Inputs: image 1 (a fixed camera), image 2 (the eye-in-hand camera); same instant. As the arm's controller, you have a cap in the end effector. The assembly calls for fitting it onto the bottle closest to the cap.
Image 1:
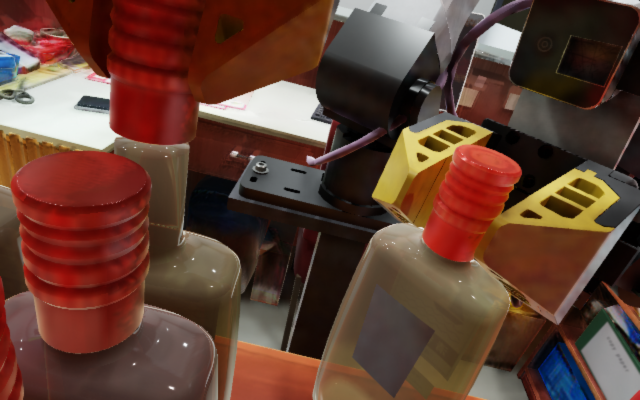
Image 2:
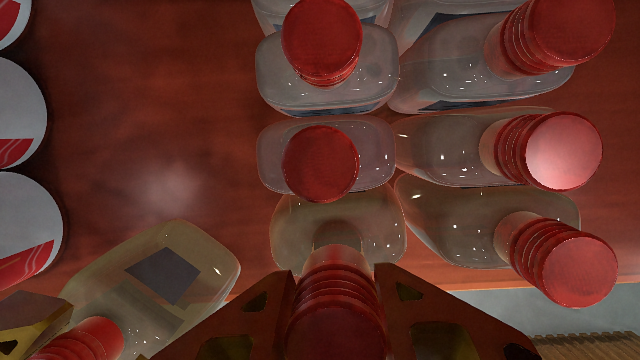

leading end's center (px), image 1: x=153, y=131
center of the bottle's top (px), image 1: x=153, y=143
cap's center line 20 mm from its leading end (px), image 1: x=160, y=52
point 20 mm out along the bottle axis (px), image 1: x=155, y=67
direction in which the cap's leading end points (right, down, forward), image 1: [-0.24, 0.88, 0.41]
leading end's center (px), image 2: x=336, y=275
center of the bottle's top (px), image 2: x=337, y=272
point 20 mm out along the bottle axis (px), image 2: x=336, y=298
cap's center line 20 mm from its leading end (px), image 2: x=335, y=310
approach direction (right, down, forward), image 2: [0.05, -0.12, 0.99]
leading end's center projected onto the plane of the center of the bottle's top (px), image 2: x=336, y=271
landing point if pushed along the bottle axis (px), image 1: x=153, y=144
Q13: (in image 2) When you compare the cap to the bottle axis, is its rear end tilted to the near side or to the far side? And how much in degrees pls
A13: 5 degrees to the far side
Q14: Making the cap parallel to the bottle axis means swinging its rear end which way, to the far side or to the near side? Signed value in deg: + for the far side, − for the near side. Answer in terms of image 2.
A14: -5
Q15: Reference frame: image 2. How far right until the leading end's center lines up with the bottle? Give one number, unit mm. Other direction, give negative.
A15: 0
